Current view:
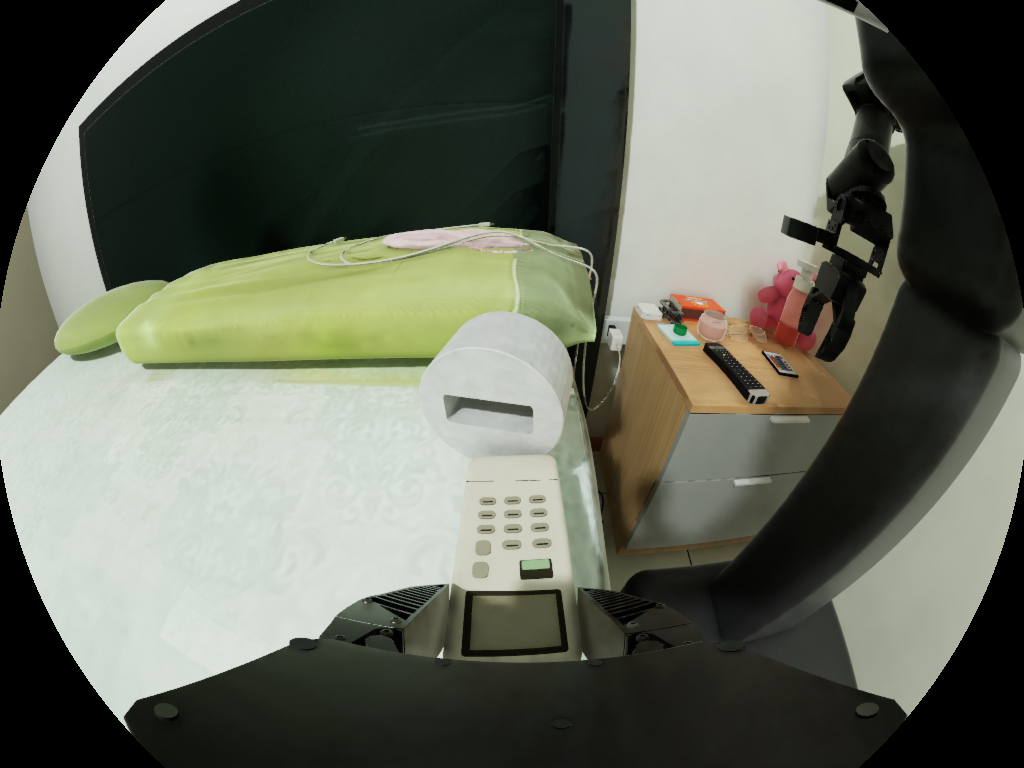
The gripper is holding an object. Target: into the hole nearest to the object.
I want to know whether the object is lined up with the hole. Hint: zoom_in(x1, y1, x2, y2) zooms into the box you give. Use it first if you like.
zoom_in(320, 320, 680, 680)
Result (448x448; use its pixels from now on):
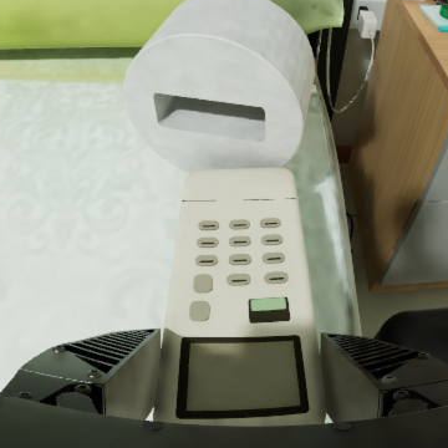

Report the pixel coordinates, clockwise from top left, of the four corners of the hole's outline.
(152, 92), (265, 107), (265, 142), (158, 126)

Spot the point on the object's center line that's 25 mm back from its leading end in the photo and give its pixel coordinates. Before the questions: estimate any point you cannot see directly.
(240, 213)

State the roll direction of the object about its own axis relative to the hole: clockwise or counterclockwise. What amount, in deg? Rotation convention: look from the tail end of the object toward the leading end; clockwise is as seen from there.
1.3° counterclockwise

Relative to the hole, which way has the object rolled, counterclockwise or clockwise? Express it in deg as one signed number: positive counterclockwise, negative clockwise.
1.3

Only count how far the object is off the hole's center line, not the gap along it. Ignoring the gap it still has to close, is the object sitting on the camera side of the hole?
No

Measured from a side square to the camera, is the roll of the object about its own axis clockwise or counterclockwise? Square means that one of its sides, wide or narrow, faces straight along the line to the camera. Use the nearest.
Counterclockwise

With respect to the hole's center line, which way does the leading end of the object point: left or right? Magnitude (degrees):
11.4° left

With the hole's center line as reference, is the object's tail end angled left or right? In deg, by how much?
11.4° right

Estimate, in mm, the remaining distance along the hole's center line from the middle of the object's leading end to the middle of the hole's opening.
7 mm

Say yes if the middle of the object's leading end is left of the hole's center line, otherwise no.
No

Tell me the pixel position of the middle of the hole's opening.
(208, 117)

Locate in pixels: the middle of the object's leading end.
(239, 181)

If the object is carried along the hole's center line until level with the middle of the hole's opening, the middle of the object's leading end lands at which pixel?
(243, 171)

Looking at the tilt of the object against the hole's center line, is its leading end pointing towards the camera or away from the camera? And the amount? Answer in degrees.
12.4° away

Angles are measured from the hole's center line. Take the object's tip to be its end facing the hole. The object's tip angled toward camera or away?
away

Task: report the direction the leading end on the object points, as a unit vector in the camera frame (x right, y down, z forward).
[0.00, -0.45, 0.89]

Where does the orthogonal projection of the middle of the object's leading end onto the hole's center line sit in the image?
(203, 127)
